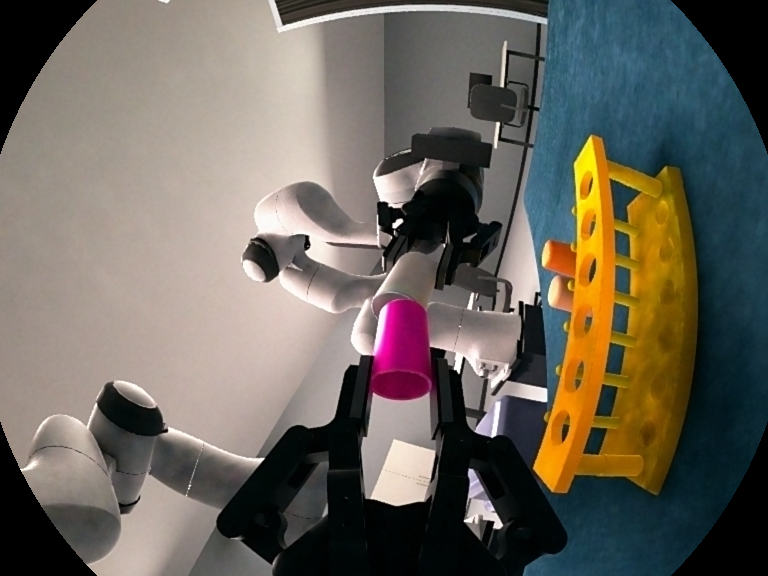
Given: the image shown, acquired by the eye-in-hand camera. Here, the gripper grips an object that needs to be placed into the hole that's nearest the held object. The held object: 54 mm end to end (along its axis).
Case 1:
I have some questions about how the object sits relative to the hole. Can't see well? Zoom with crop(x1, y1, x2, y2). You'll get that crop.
crop(330, 260, 480, 410)
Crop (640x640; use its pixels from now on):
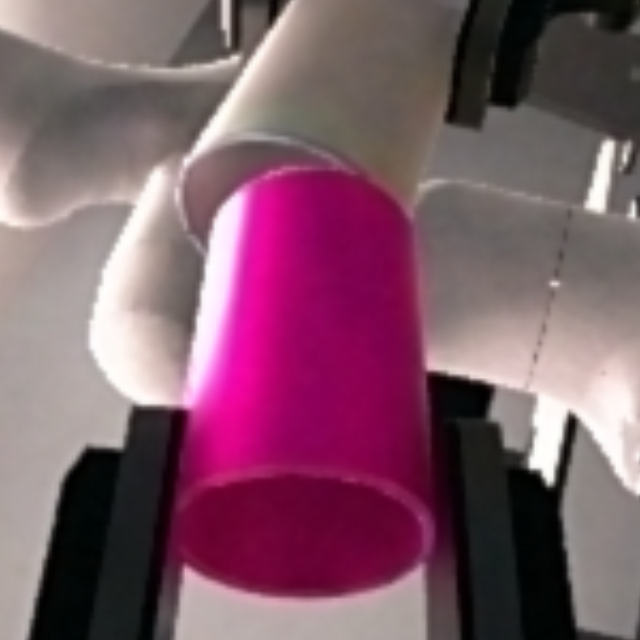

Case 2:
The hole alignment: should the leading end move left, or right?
left

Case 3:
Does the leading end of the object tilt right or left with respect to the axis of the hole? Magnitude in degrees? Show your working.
Leading end at (314,227)
50 mm back along its center line: (304,524)
If it were straight, that would be at (196,504)
The difference has a component of 106.3 px right
At about 8.26 px/mm, that's 106.3 / 8.26 = 12.9 mm
Its tail end leans asin(12.9 / 50) = 15° that way, so its leading end points left
Final answer: left, 15°

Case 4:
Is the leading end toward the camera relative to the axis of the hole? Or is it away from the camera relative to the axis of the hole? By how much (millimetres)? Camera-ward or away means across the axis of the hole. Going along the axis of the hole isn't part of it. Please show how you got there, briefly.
Leading end at (314,227), hole at (285,224)
Gap along the axis ≈ 3.8 mm
Pushed straight in, it lands at (322,209)
Its miss has a component of 28.2 px toward the camera
Scale that way ≈ 4.51 px/mm
Offset = 28.2 / 4.51 = 6.3 mm
Final answer: toward, 6.3 mm

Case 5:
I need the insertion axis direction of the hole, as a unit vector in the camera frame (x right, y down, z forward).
[0.33, -0.61, 0.72]

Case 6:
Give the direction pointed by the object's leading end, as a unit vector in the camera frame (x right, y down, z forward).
[0.07, -0.65, 0.75]
